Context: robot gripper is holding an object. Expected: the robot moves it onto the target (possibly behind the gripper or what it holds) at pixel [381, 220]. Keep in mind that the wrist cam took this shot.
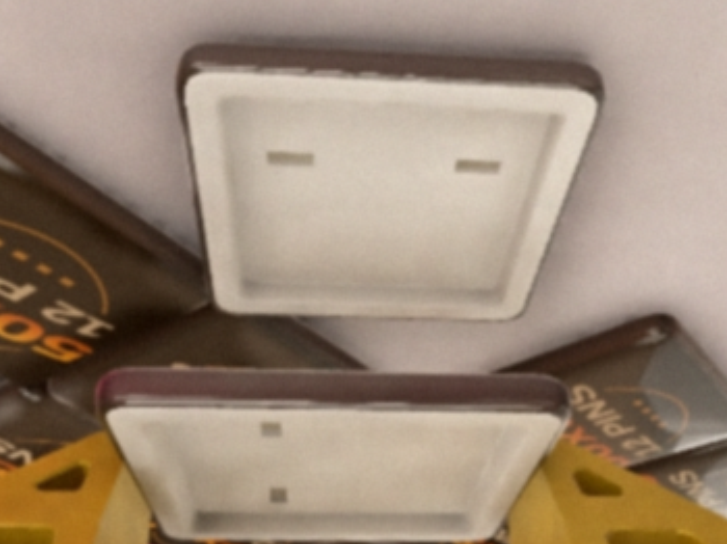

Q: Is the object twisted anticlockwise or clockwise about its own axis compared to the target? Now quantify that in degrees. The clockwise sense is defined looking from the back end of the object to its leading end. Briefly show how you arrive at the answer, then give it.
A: Across its leading end, its midline runs from [149, 439] to [513, 444]
Matched to the target, that would run from [148, 438] to [513, 445]
So it's rolled about 1° anticlockwise
So: Anticlockwise, 1°
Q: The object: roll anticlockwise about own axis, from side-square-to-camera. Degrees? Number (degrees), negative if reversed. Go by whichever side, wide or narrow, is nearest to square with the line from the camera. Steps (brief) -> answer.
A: Across its leading end, its midline runs from [149, 439] to [513, 444]
Square to the camera, that would run from [149, 440] to [514, 443]
So it's rolled about 1° clockwise
So: -1
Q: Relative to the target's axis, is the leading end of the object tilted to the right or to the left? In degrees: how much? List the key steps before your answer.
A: Leading end at [334, 441]
10 mm back along its center line: [333, 515]
If it were straight, that would be at [334, 514]
The difference has a component of 0.4 px to the left
At about 8.0 px/mm, that's 0.4 / 8.0 = 0.0 mm
Its back end leans asin(0.0 / 10) = 0° that way
So: 0°
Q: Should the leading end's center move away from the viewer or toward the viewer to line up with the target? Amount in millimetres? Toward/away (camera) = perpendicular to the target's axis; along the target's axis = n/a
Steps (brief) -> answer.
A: Leading end at [334, 441], target at [381, 220]
Gap along the axis ≈ 30.8 mm
Pushed straight on, it lands at [334, 245]
Its miss has a component of 25.5 px away from the viewer
Scale that way ≈ 4.55 px/mm
Offset = 25.5 / 4.55 = 5.6 mm
So: Toward, 5.6 mm
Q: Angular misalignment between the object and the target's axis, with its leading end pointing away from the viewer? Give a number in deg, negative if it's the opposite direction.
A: -4
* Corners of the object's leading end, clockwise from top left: [112, 354], [556, 363], [483, 500], [174, 498]
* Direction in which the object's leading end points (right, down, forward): [-0.02, -0.94, 0.34]
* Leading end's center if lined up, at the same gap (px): [386, 421]
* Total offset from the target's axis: 8.6 mm
